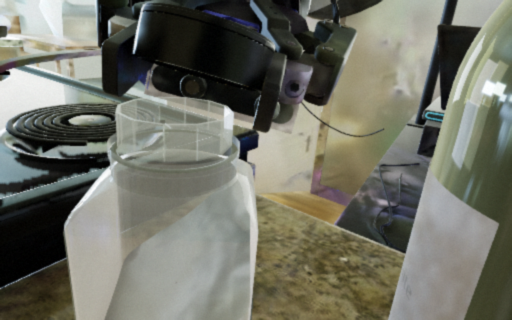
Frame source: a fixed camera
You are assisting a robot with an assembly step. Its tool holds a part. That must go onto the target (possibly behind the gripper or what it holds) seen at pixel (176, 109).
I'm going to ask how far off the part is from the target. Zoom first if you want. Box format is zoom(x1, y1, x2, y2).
zoom(90, 0, 370, 280)
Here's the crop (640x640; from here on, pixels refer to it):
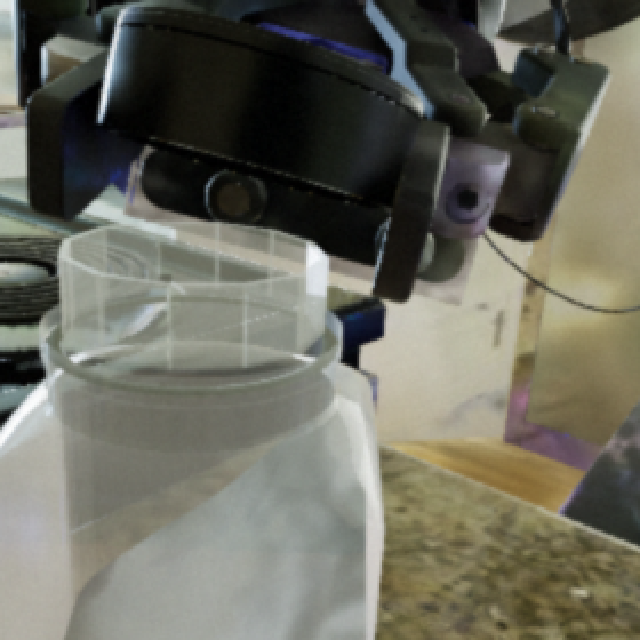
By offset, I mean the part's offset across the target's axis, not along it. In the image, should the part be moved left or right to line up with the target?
Left
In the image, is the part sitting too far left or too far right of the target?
Right
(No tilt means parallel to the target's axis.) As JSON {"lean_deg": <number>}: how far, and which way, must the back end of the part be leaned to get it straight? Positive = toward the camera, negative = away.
{"lean_deg": 11}
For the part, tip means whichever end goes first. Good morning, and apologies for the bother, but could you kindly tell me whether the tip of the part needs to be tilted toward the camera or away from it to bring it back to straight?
Away
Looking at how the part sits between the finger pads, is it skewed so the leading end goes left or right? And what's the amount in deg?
0°
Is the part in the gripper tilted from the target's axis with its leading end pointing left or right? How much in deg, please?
13° left
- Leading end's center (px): [251, 172]
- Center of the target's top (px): [196, 249]
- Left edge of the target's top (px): [57, 244]
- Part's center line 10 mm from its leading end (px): [264, 117]
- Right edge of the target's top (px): [328, 253]
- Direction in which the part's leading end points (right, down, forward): [-0.26, 0.96, 0.14]
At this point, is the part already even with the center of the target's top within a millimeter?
No
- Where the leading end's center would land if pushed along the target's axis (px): [249, 251]
